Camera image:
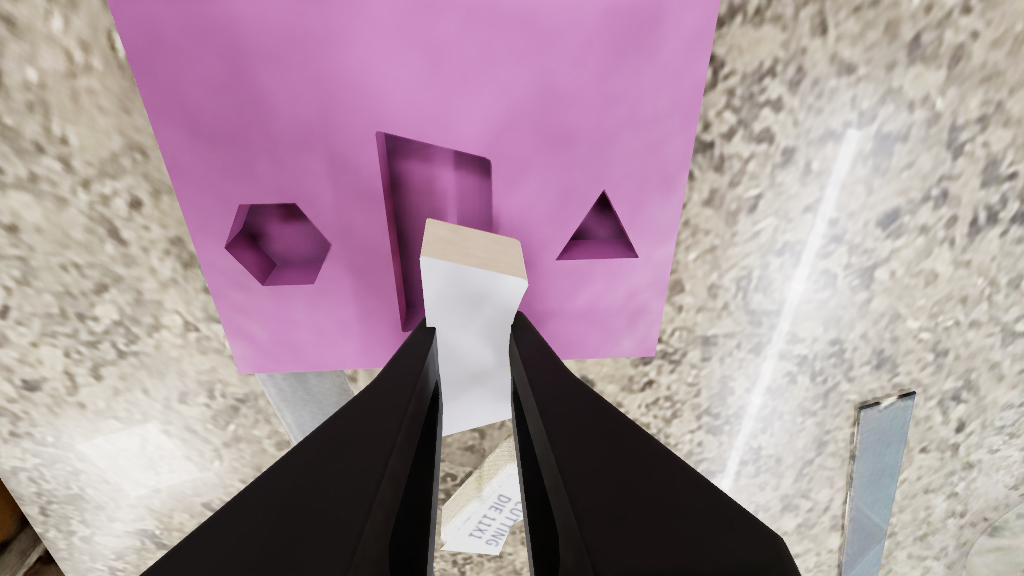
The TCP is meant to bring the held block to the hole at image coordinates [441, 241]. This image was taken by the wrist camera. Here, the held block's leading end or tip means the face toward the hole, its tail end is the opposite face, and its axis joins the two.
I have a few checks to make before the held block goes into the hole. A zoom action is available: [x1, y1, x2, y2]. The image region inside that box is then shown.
[240, 10, 800, 570]
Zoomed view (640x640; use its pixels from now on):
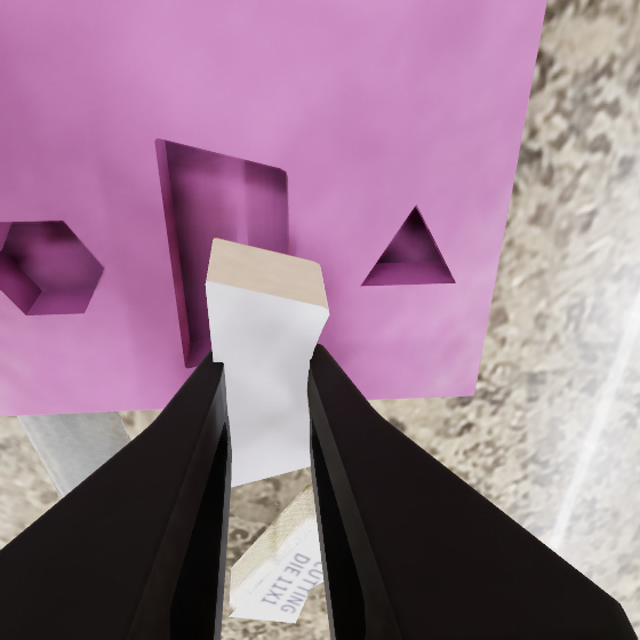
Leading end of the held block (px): x=271, y=341
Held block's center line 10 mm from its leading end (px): x=272, y=368
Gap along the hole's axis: 5 mm
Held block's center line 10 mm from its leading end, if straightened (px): x=272, y=368
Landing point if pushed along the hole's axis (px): x=271, y=328

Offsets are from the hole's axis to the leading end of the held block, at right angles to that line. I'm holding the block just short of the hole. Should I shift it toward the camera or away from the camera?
I should shift it toward the camera.

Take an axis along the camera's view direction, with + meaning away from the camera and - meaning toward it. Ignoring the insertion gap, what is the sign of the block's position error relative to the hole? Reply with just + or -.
+
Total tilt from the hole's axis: 0°
